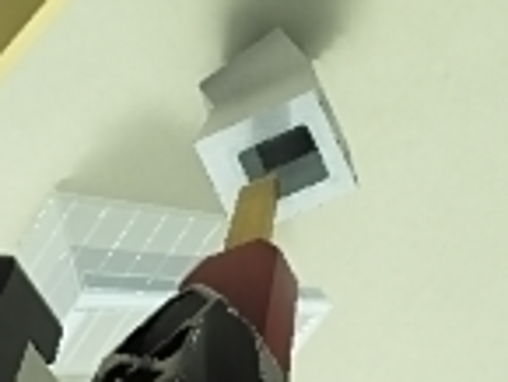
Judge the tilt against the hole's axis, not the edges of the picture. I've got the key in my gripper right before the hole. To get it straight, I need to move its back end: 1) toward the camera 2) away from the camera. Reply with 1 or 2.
1
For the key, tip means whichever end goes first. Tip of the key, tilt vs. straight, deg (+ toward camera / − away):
14.9°
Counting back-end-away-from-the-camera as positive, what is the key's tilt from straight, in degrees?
14.9 degrees
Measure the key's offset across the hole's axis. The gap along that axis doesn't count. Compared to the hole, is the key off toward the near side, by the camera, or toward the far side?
Toward the far side, 1.7 mm.
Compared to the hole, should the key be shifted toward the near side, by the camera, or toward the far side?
Toward the near side, 1.7 mm.
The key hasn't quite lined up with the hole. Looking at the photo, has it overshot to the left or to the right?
It has overshot to the left.
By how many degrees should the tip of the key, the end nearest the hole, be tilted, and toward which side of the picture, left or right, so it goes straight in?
1.9° to the left
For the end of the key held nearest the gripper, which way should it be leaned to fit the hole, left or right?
right
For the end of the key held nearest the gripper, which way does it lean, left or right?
left
